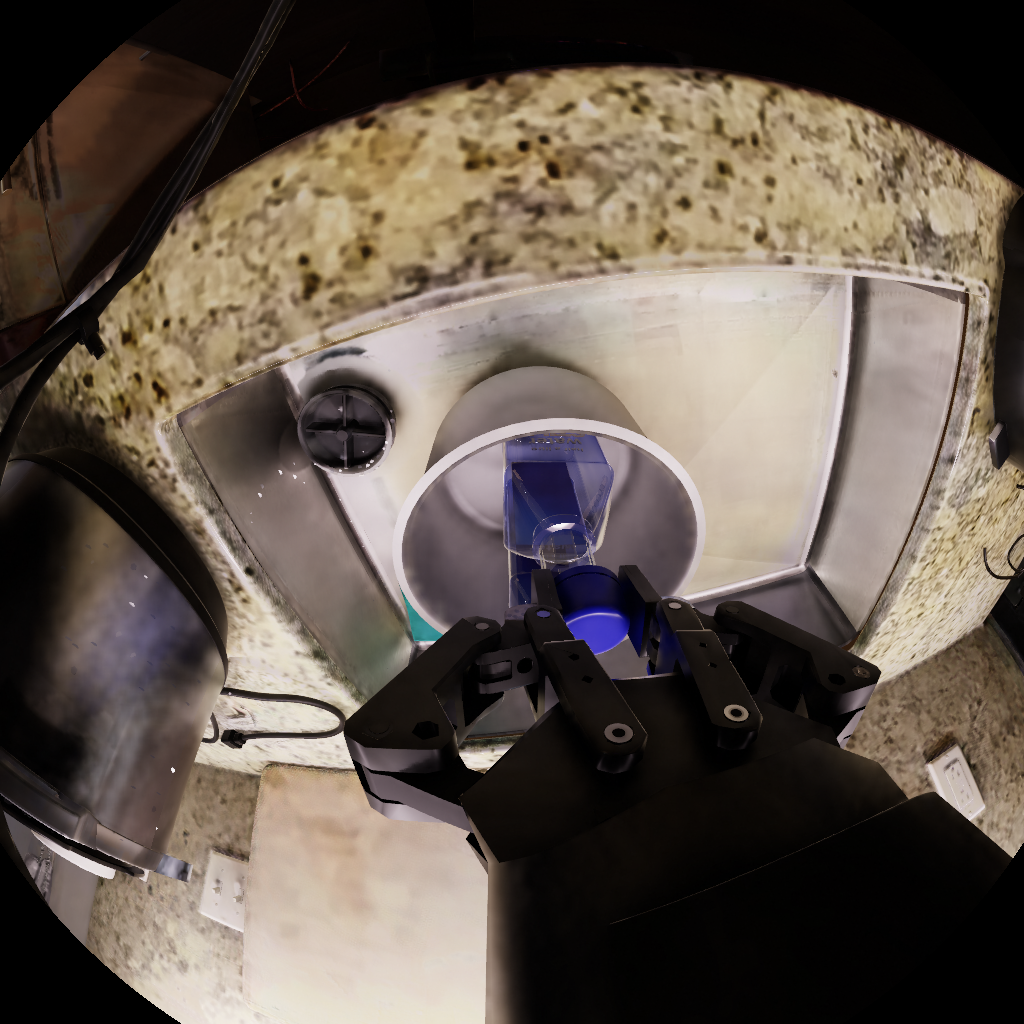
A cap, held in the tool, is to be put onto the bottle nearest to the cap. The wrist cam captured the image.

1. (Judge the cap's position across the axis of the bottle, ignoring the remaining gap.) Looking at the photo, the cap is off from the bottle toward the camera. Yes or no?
Yes
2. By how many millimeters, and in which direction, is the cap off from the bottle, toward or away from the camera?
7 mm toward the camera
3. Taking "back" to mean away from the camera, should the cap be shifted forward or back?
back
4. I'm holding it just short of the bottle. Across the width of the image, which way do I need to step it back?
To the left.
